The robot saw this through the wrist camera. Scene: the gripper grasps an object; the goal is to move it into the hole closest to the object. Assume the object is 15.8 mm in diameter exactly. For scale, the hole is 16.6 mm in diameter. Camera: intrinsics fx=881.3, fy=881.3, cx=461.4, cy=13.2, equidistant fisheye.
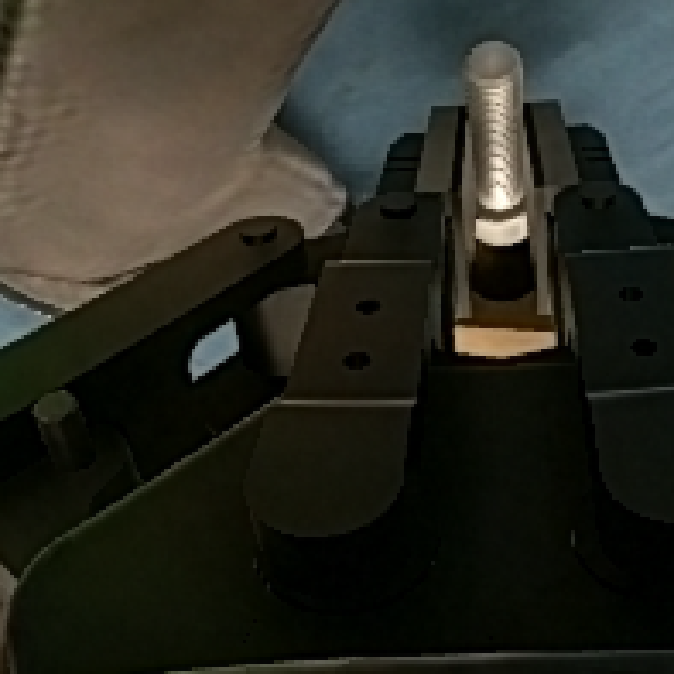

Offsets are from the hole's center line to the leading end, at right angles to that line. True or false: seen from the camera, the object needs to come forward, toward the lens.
True

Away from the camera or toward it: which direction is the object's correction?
Toward the camera.

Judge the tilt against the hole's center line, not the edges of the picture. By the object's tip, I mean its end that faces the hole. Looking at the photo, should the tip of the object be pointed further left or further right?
It should be pointed further right.

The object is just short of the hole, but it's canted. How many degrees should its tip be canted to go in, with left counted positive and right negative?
-7°

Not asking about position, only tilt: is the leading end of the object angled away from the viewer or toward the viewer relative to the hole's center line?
away

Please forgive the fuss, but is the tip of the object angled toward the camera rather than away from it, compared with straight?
No

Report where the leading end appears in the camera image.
(501, 214)

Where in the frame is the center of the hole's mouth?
(505, 265)

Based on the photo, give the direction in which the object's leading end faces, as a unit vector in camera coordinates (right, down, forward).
[0.06, 0.68, 0.73]

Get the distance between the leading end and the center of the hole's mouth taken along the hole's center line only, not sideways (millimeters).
2.3

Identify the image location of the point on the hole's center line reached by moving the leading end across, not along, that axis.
(503, 259)

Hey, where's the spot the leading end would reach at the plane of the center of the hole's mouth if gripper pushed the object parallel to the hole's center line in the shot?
(503, 219)
